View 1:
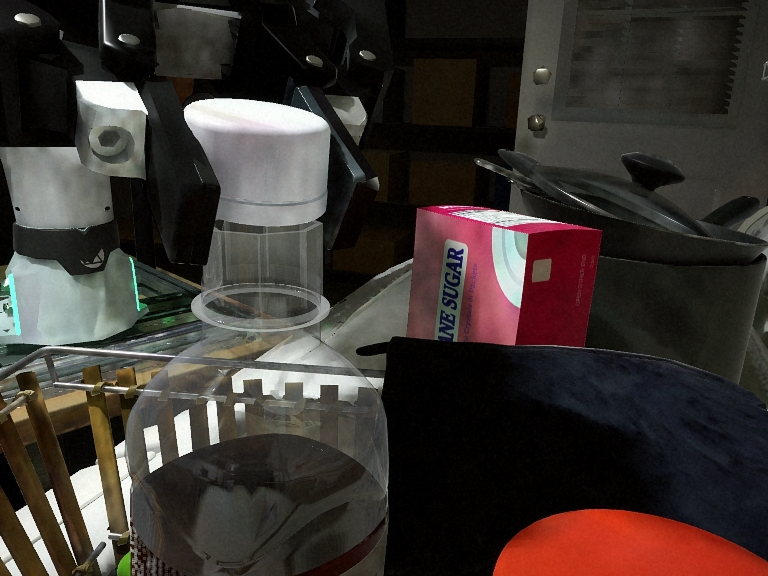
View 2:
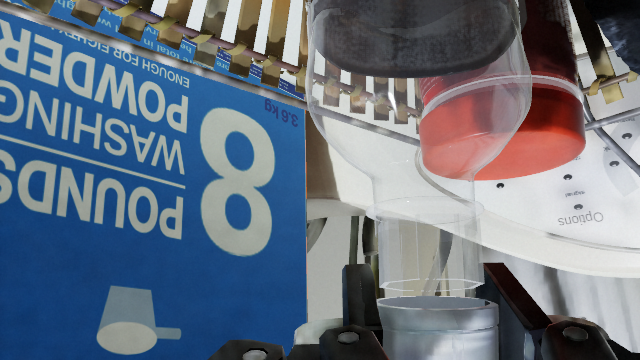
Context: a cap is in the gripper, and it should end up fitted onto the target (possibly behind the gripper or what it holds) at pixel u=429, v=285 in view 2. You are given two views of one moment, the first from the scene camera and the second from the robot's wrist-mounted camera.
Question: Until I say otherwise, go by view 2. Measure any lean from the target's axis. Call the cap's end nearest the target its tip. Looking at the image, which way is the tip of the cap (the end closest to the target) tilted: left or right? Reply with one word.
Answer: right

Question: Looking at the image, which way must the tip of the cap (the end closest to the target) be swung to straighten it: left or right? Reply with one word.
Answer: left

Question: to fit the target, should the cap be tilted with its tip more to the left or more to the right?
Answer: left

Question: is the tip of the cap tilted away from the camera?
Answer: no

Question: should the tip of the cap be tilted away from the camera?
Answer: yes

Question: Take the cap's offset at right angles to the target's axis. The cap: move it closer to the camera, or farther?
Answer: Farther

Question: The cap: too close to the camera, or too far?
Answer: Too close
